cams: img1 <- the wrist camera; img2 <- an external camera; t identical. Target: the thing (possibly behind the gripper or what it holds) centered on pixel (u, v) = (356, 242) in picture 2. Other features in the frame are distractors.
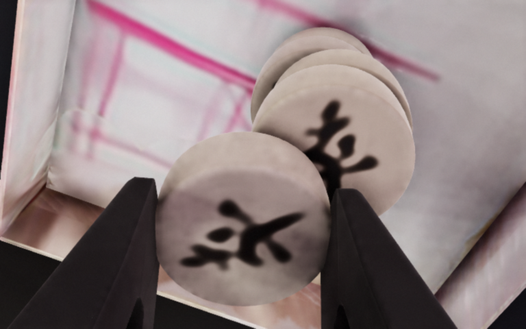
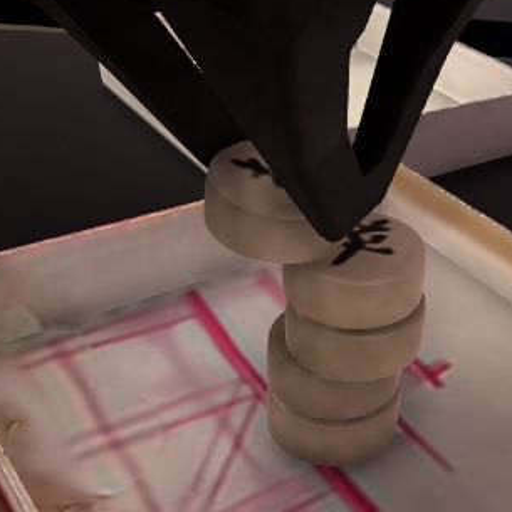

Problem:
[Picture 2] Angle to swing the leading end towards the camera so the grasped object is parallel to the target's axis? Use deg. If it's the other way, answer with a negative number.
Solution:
5
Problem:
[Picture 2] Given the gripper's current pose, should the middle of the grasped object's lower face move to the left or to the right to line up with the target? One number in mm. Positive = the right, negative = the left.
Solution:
14.6
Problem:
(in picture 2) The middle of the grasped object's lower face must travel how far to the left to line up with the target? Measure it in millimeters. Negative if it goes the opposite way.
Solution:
-14.6
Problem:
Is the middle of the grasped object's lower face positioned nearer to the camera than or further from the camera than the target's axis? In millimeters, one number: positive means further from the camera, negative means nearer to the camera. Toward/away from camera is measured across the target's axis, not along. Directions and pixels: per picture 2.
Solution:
2.2
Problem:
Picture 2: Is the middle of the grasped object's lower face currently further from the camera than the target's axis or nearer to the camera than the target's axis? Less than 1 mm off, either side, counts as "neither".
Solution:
further
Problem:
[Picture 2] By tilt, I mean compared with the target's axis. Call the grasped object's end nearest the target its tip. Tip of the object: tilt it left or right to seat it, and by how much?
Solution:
Right by 5°
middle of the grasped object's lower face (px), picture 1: (244,201)
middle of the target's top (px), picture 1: (329,165)
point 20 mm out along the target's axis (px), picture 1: (332,248)
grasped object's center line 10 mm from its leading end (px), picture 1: (243,242)
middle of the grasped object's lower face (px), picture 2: (277,221)
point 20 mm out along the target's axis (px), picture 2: (364,144)
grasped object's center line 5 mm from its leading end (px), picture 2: (280,199)
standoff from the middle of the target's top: 2.2 mm
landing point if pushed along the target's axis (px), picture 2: (277,232)
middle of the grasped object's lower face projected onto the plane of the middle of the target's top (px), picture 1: (246,194)
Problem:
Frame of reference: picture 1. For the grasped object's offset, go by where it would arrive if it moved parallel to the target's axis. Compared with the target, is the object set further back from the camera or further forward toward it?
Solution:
Further back
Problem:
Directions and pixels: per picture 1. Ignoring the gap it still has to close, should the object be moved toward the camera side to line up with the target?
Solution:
Yes
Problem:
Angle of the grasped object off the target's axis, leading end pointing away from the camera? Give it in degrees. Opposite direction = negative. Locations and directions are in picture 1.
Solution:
0
